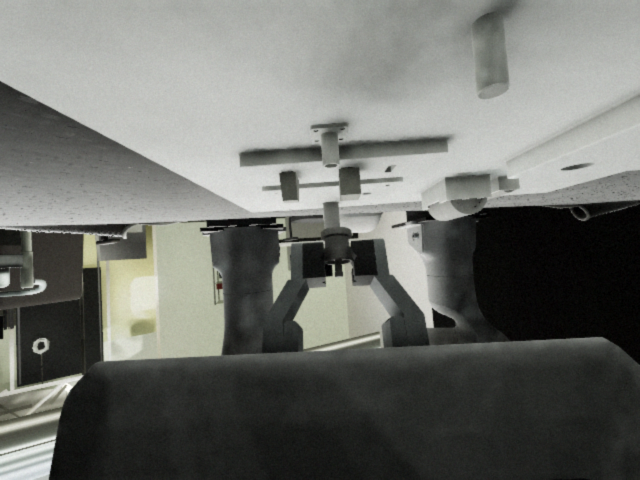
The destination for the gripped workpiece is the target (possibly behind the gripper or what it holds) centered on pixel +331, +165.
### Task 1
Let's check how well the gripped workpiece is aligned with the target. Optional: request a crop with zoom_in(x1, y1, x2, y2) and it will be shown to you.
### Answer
zoom_in(280, 140, 460, 320)
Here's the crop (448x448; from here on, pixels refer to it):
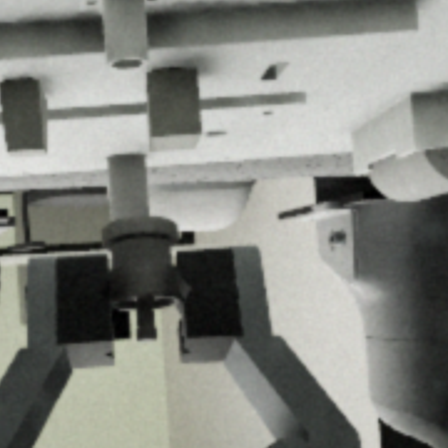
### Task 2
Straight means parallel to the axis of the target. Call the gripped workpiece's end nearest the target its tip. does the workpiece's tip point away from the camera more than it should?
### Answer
yes
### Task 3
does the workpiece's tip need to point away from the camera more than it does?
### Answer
no
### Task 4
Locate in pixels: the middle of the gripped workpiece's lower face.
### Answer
(139, 227)
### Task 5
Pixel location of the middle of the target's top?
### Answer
(127, 64)
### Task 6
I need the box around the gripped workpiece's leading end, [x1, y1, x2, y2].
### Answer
[101, 214, 177, 239]
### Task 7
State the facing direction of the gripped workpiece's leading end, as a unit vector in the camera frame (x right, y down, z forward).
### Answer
[-0.05, -0.96, 0.29]
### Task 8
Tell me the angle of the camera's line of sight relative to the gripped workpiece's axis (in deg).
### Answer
72
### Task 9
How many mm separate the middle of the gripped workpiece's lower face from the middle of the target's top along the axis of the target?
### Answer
32 mm
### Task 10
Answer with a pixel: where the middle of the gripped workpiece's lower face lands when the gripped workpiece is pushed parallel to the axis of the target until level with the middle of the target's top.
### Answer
(128, 63)
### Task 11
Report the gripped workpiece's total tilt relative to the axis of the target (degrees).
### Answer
14
